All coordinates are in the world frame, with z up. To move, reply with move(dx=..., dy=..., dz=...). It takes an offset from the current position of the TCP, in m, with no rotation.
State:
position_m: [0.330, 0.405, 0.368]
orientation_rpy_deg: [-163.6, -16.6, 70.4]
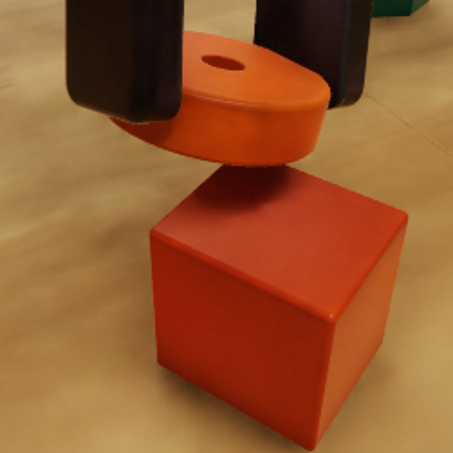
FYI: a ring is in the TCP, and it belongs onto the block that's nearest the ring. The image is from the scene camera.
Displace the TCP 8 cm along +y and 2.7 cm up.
move(dx=0.000, dy=0.080, dz=0.027)
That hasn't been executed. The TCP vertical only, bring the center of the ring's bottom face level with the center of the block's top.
move(dx=0.000, dy=0.000, dz=-0.009)
